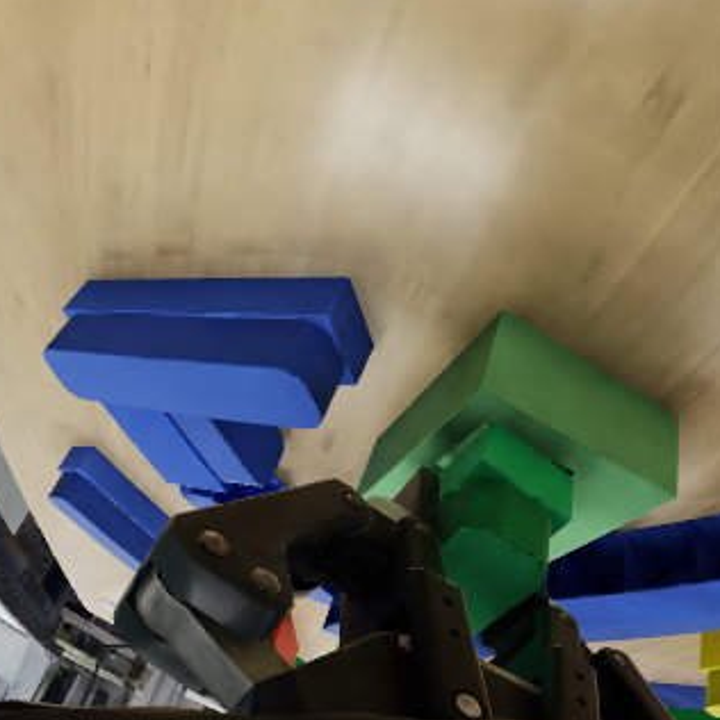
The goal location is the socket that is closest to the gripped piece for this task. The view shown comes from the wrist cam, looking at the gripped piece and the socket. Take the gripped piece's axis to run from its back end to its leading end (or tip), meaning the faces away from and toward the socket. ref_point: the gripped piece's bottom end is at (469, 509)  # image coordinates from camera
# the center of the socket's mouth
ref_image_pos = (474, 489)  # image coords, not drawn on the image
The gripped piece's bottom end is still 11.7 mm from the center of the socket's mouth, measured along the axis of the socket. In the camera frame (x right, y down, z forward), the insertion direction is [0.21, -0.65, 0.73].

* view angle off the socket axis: 59°
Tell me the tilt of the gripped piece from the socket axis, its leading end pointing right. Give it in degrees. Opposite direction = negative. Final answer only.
0
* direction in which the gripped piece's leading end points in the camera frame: [0.15, -0.38, 0.92]
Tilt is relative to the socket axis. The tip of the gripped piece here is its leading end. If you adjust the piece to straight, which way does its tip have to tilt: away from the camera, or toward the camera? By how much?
Toward the camera, 19 degrees
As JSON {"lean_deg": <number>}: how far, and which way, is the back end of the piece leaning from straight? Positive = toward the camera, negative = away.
{"lean_deg": 19}
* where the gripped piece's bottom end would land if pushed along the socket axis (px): (477, 479)
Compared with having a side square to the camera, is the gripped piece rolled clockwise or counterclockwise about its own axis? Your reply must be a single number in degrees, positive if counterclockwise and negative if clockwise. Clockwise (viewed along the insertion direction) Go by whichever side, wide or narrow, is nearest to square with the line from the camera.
-27
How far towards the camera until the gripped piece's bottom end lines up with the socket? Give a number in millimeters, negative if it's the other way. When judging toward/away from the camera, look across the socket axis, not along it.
-6
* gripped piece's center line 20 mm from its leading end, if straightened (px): (455, 565)
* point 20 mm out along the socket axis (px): (461, 541)
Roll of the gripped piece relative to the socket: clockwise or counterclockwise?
clockwise
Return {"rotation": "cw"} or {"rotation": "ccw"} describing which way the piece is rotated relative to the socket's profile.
{"rotation": "cw"}
